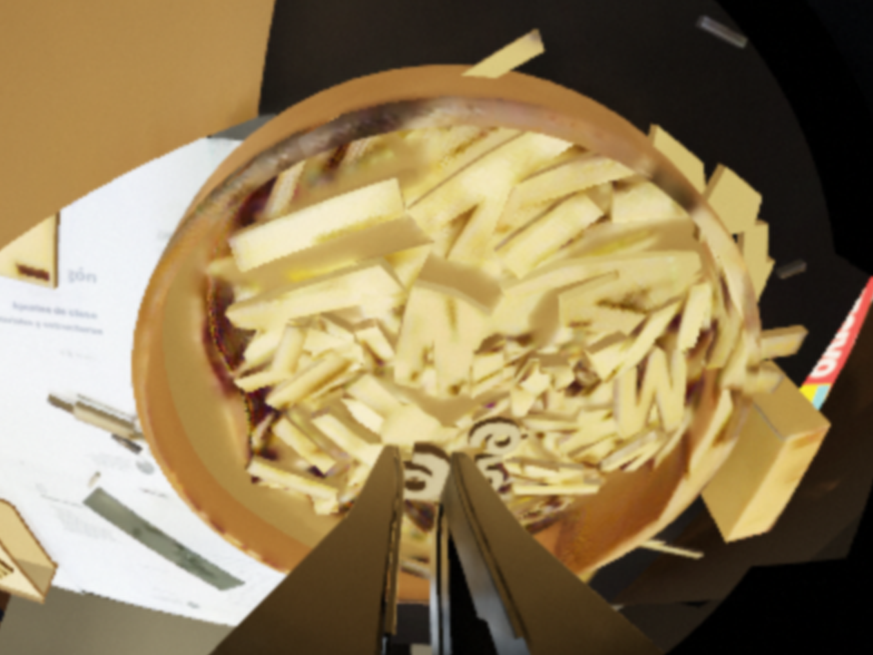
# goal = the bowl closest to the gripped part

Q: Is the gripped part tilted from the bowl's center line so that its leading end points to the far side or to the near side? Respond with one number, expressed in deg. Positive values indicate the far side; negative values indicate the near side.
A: -0.3
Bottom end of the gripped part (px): [421, 469]
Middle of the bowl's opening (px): [457, 463]
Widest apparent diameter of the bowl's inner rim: 601 px
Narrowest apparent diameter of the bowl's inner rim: 469 px
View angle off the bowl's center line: 48.3°
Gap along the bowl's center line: 1.0 mm
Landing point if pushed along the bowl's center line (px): [421, 466]
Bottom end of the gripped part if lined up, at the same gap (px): [457, 466]
